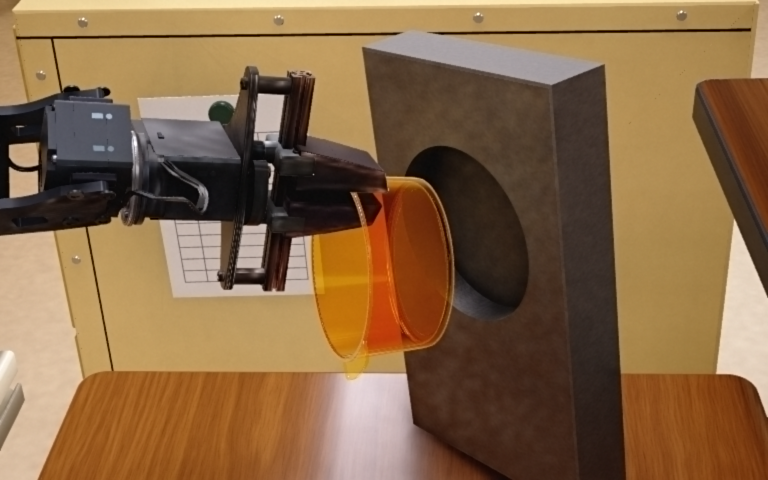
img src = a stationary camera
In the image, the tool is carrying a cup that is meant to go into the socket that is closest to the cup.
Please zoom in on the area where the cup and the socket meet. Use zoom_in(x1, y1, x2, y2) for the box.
zoom_in(220, 40, 580, 400)
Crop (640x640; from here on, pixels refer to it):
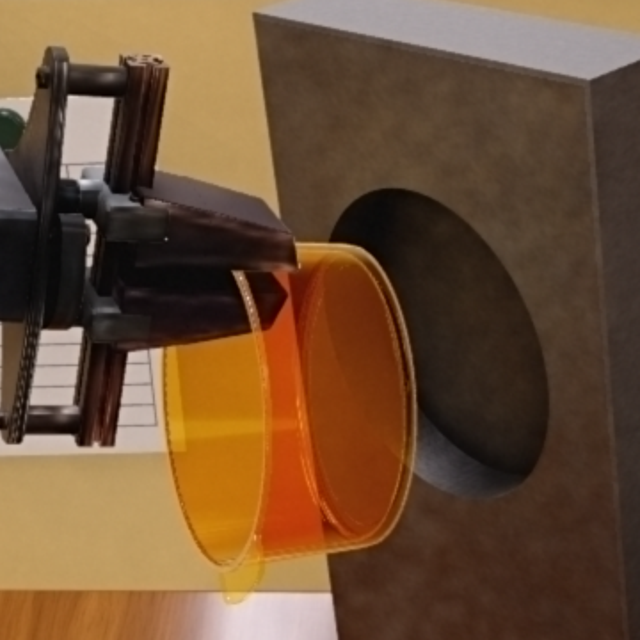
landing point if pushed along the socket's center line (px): (417, 366)
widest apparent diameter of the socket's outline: 331 px
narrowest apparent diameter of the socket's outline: 194 px
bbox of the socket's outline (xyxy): [323, 188, 548, 499]
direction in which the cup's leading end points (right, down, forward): [0.94, -0.06, 0.35]

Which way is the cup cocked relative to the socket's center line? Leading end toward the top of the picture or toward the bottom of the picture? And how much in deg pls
down, 20°

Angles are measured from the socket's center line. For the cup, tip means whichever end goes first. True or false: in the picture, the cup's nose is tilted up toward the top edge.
False
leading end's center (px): (357, 395)

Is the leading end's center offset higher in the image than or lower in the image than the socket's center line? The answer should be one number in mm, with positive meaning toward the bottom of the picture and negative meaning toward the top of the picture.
3.5
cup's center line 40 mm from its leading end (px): (210, 405)

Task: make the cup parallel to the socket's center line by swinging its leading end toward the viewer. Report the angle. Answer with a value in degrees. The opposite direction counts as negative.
-10

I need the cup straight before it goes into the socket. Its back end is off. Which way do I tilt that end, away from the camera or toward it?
Toward the camera.
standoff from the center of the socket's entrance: 21.2 mm
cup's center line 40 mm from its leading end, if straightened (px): (236, 452)

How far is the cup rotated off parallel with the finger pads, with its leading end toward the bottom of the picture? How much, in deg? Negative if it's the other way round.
-4

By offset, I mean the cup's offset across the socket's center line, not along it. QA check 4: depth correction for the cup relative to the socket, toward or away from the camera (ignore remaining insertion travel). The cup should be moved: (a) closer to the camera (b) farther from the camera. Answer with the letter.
a

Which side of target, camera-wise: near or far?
Far.
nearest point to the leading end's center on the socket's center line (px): (369, 374)
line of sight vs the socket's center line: 54°
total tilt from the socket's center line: 22°
